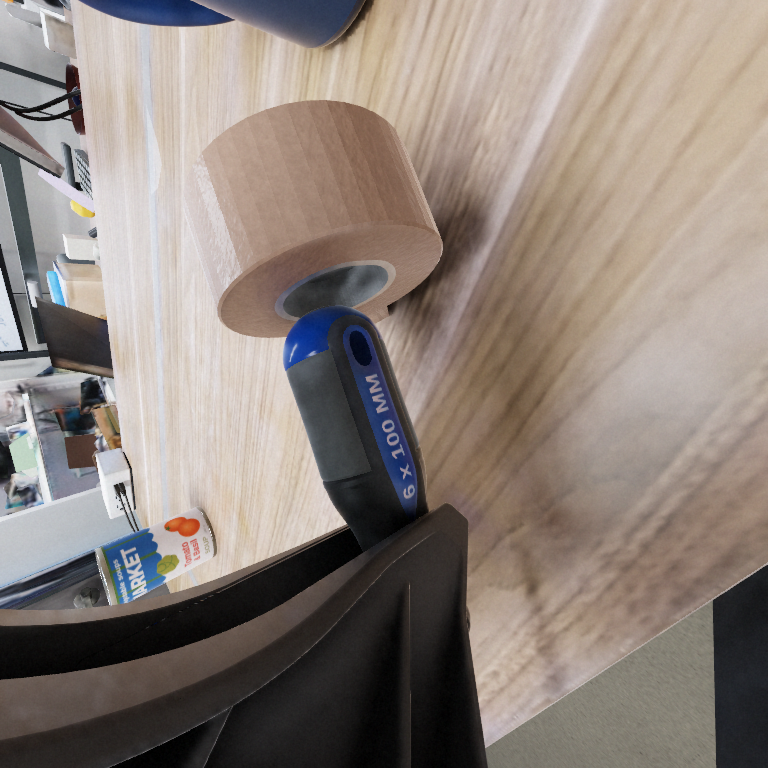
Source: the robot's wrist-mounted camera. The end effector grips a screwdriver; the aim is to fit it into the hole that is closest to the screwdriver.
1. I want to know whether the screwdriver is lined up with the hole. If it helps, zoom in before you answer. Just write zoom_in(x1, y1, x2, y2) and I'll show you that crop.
zoom_in(130, 200, 480, 550)
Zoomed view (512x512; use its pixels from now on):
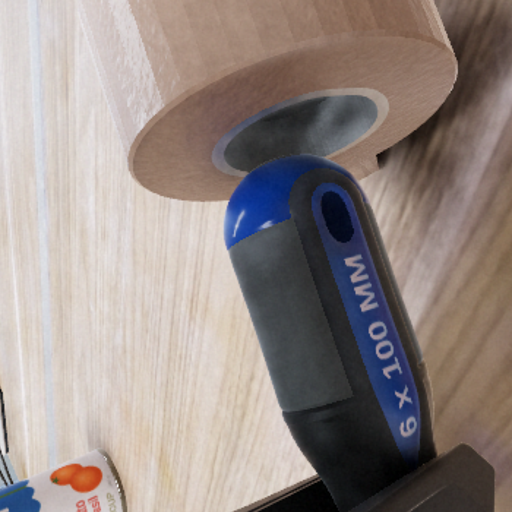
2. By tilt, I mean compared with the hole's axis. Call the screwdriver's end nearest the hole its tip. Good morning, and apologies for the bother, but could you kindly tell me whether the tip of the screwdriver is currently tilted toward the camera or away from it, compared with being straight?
Toward
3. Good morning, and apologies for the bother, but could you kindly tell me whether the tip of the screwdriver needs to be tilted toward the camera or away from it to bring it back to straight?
Away
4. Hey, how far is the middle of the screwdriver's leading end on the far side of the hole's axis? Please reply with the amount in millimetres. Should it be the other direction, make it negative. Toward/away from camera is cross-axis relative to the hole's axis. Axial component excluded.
6.3
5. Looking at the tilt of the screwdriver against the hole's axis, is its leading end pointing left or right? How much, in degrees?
right, 1 degree
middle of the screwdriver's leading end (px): (278, 164)
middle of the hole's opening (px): (303, 137)
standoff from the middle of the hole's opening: 1.6 mm
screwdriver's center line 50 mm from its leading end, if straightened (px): (352, 372)
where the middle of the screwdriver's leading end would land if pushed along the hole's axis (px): (276, 157)
